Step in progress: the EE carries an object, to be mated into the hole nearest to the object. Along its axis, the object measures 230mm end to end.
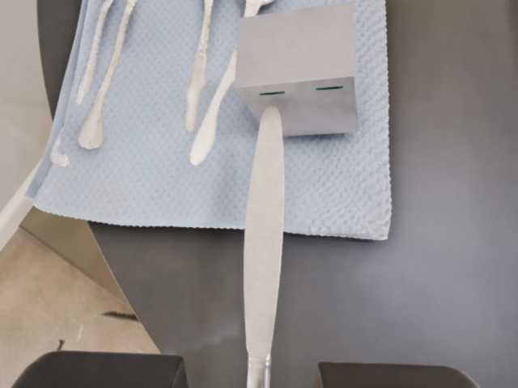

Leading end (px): (271, 105)
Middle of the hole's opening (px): (272, 93)
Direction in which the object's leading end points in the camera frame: [0.05, -0.97, 0.25]
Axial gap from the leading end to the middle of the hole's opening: 4.3 mm
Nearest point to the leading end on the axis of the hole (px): (271, 101)
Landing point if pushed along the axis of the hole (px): (271, 97)
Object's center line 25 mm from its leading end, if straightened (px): (269, 154)
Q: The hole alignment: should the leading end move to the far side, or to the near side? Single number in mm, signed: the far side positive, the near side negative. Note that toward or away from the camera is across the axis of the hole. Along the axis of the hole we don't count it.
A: -4.3
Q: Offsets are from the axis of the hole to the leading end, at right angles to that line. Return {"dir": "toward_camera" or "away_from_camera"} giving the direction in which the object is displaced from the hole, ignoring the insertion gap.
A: {"dir": "away_from_camera"}
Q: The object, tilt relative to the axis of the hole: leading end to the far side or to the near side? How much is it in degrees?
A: 1 deg to the far side
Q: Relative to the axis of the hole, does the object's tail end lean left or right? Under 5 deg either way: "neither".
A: neither
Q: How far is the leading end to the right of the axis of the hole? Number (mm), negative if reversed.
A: 0.0
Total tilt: 2 deg
